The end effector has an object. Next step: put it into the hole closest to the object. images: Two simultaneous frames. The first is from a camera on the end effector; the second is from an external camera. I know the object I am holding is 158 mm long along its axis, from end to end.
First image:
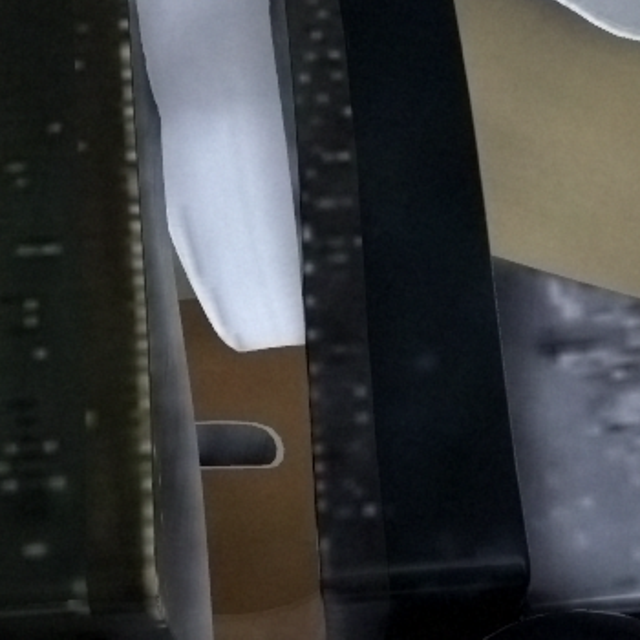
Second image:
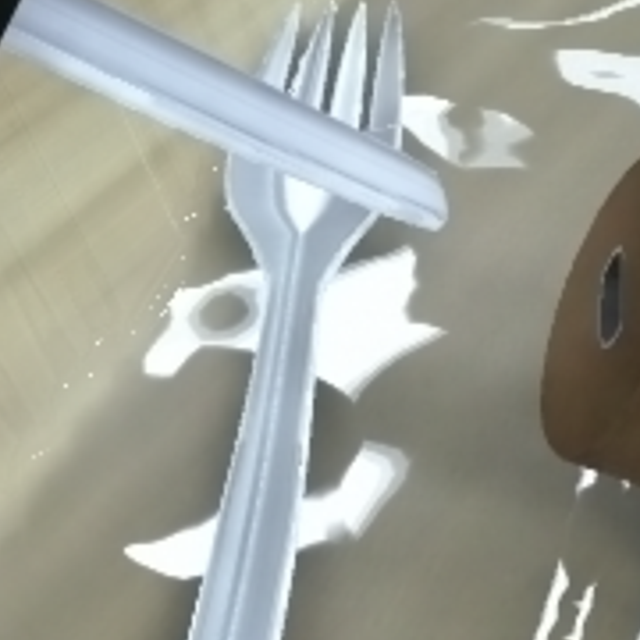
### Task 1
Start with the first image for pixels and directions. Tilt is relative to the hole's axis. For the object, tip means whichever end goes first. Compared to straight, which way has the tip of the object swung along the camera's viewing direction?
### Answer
Away from the camera
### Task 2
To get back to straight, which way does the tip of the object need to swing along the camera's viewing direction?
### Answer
Toward the camera
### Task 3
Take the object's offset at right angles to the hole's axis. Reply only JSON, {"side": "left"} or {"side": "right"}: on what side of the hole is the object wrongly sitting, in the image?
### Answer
{"side": "right"}
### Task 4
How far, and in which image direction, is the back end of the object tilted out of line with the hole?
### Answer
8° to the left
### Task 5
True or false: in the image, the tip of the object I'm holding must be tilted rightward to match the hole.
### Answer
False
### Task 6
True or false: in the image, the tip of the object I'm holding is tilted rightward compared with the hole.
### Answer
True
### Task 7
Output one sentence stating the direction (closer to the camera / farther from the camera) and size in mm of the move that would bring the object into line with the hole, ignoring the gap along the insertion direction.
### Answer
Move it 0.8 mm farther from the camera.
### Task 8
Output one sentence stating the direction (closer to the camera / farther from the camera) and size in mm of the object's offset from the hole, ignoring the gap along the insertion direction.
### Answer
The object is 0.8 mm closer to the camera.
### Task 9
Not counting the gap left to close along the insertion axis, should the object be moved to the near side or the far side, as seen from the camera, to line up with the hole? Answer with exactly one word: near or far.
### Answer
far
